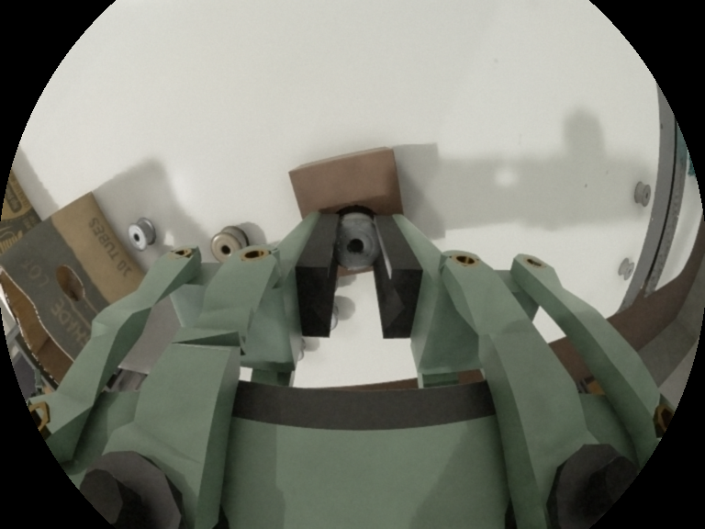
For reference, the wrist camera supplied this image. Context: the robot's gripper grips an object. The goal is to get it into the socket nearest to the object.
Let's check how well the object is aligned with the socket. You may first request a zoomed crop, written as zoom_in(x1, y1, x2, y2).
zoom_in(300, 160, 410, 270)
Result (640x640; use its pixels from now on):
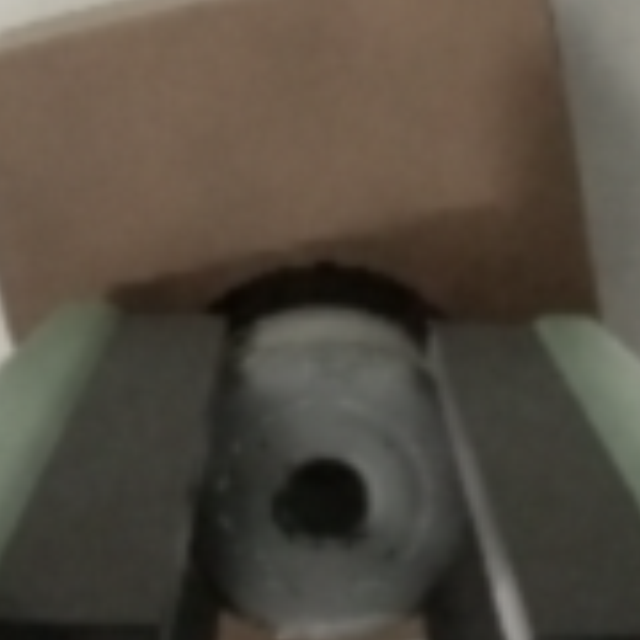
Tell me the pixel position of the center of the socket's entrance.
x=321, y=420
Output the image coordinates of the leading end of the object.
x=323, y=446
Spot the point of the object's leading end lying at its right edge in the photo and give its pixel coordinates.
x=469, y=444
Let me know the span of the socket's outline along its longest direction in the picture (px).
324
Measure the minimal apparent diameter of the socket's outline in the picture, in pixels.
299
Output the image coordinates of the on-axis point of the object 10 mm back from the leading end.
x=325, y=492
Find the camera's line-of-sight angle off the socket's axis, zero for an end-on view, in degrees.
22
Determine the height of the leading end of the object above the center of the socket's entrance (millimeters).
1.4
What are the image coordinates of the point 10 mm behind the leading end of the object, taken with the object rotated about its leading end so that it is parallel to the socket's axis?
x=324, y=502
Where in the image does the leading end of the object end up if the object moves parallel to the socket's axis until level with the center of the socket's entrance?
x=323, y=439
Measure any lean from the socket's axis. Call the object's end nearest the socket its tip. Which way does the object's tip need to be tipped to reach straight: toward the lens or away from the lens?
Toward the lens, by 5°.
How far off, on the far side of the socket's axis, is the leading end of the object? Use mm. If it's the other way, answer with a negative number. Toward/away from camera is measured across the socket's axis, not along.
+1.5
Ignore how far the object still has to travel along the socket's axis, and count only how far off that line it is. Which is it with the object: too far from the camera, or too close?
Too far from the camera, 1.5 mm.
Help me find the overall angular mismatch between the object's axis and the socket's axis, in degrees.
5
